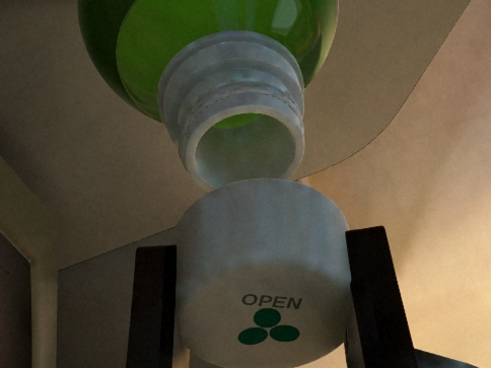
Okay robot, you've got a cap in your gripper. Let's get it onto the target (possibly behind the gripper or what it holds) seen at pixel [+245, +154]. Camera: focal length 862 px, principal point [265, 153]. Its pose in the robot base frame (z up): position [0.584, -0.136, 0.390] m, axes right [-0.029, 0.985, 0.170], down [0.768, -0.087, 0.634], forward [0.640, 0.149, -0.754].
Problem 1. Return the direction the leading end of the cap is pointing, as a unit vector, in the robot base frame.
[-0.04, 0.11, -0.99]
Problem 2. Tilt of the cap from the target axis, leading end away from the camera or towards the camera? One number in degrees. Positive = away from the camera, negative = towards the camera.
-1
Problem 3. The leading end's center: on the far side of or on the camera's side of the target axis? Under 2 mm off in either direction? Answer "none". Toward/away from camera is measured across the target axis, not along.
Camera's side
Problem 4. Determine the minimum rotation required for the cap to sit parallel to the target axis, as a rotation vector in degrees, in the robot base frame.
[-7, -2, 0]
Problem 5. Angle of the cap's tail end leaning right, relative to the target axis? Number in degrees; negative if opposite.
-7
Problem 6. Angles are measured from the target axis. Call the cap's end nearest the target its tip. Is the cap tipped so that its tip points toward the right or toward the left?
Its tip points toward the right.
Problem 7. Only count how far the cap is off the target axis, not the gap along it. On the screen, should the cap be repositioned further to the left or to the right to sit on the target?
It should be repositioned further to the right.
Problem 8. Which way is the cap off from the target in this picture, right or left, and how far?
Left, 0.7 mm
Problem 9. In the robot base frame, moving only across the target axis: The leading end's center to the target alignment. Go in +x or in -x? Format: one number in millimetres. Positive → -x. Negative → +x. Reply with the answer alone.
-7.5
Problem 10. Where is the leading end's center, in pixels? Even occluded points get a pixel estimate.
[261, 238]
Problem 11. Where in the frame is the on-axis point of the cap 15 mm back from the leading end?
[266, 308]
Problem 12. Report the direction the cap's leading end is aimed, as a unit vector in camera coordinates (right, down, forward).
[-0.06, -0.67, 0.74]
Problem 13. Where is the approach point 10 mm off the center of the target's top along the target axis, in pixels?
[253, 187]
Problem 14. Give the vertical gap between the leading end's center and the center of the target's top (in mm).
31.2 mm
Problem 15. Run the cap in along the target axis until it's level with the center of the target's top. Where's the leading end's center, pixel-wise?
[234, 126]
